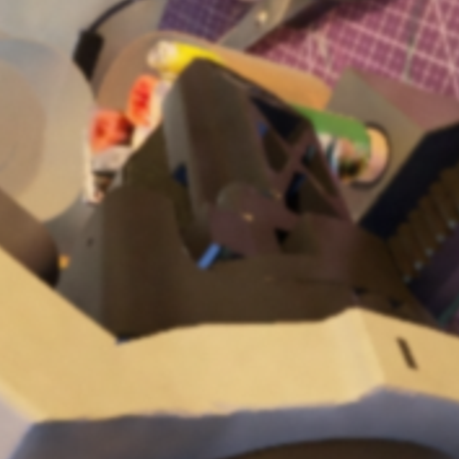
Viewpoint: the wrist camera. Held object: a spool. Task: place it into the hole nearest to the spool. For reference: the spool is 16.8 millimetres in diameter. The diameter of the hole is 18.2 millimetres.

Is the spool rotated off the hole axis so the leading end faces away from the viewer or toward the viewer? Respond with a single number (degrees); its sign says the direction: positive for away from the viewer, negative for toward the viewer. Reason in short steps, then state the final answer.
If it were straight, the spool would be seen about 48° from end-on
It's seen about 48° from end-on
Its rear end leans 48 - 48 = 0°
Final answer: 0

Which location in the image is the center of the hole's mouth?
[365, 156]

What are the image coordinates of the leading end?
[369, 155]

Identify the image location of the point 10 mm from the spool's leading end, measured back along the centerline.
[339, 149]

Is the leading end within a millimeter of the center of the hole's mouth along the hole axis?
Yes

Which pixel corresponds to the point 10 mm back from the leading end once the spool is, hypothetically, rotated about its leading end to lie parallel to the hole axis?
[340, 149]

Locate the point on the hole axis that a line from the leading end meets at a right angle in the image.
[364, 156]

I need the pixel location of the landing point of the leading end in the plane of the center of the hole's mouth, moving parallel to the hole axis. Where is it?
[370, 156]
